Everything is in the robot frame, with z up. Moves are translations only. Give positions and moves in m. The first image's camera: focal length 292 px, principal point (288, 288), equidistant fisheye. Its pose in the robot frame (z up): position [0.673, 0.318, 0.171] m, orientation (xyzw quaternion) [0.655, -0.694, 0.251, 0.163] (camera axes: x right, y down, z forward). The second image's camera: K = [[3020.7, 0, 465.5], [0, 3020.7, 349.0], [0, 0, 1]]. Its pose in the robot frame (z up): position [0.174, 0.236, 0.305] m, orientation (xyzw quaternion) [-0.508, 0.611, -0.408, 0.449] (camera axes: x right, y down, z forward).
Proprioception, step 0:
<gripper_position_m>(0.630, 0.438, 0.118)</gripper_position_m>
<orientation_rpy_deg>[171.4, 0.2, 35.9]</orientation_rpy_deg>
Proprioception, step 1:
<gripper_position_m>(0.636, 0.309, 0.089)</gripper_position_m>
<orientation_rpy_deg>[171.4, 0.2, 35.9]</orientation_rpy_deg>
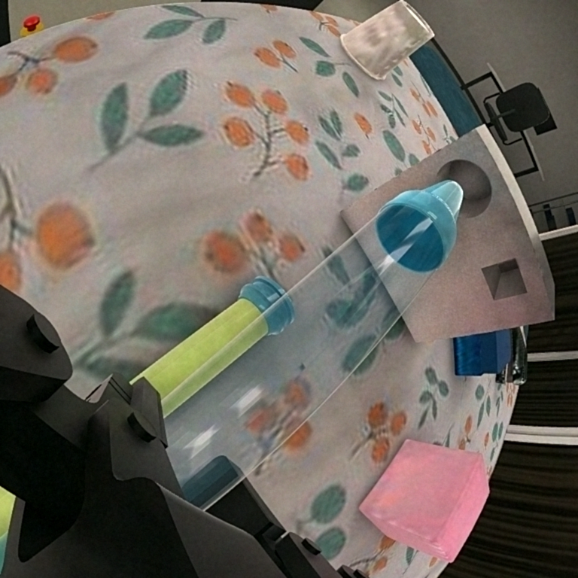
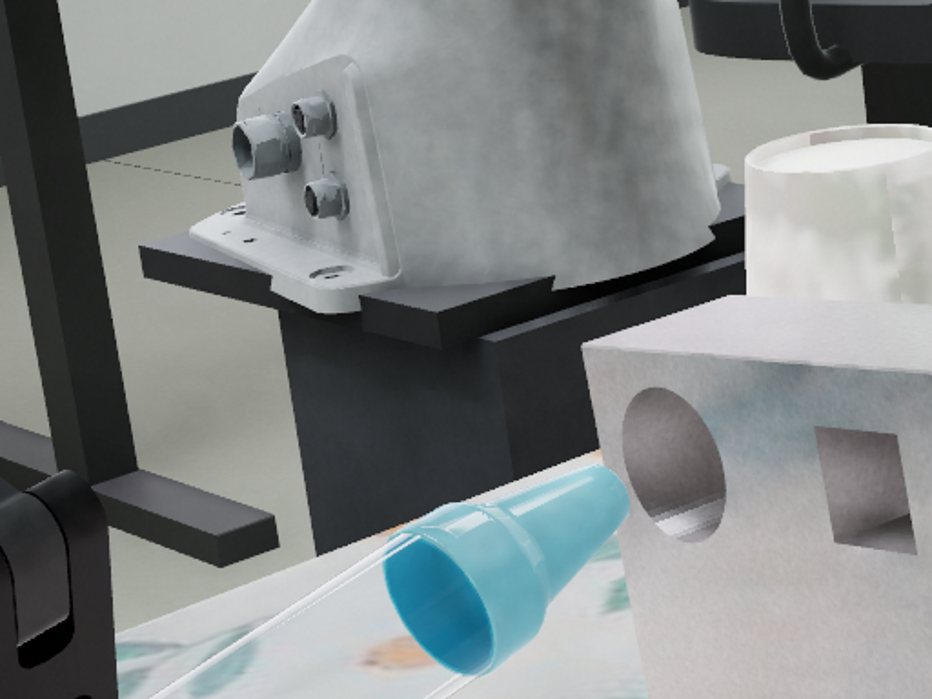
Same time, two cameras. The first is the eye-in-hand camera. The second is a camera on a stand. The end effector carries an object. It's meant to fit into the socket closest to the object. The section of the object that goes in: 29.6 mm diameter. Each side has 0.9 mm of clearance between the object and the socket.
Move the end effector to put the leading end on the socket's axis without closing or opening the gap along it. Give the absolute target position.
(0.633, 0.307, 0.091)
